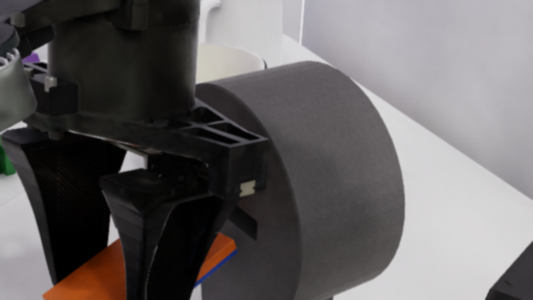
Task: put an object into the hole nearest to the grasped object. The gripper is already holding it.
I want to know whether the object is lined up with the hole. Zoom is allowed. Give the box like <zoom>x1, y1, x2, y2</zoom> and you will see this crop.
<zoom>70, 40, 330, 300</zoom>
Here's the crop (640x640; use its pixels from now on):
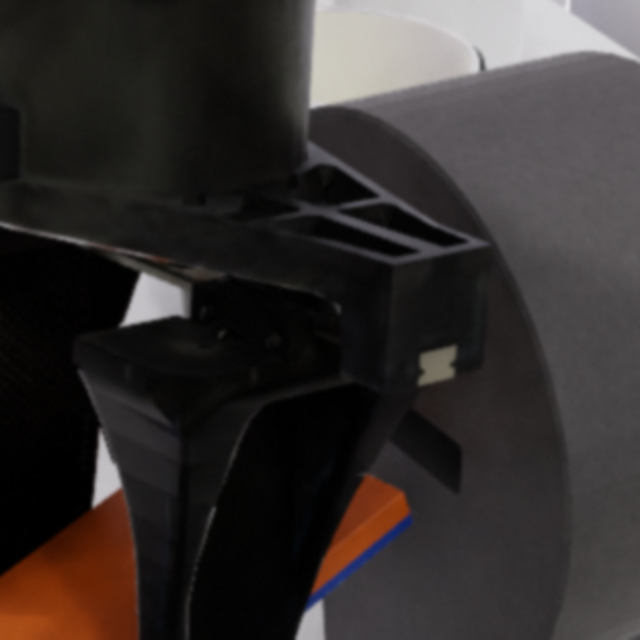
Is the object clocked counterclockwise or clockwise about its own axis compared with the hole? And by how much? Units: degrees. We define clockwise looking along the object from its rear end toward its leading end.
counterclockwise, 5°
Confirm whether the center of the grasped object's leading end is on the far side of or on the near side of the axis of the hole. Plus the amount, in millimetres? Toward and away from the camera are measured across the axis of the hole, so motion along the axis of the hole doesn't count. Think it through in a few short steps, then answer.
Leading end at [318, 462], hole at [379, 407]
Gap along the axis ≈ 13.8 mm
Pushed straight in, it lands at [381, 441]
Its miss has a component of 8.1 px to the far side
Scale that way ≈ 2.62 px/mm
Offset = 8.1 / 2.62 = 3.1 mm
Answer: far side, 3.1 mm
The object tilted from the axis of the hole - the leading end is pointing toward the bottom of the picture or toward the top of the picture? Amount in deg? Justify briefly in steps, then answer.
Leading end at [318, 462]
50 mm back along its center line: [108, 626]
If it were straight, that would be at [70, 543]
The difference has a component of 91.7 px toward the bottom of the picture
At about 5.87 px/mm, that's 91.7 / 5.87 = 15.6 mm
Its rear end leans asin(15.6 / 50) = 18° that way, so its leading end points toward the top of the picture
Answer: up, 18°
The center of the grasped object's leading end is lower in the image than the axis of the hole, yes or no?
yes
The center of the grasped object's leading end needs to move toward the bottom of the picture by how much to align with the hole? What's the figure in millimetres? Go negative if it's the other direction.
-6.2
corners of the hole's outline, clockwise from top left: [304, 324], [462, 447], [459, 497], [304, 371]
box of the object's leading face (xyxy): [228, 404, 416, 524]
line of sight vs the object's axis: 65°
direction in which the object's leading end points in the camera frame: [0.68, -0.52, 0.52]
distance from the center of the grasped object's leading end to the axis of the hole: 6.9 mm
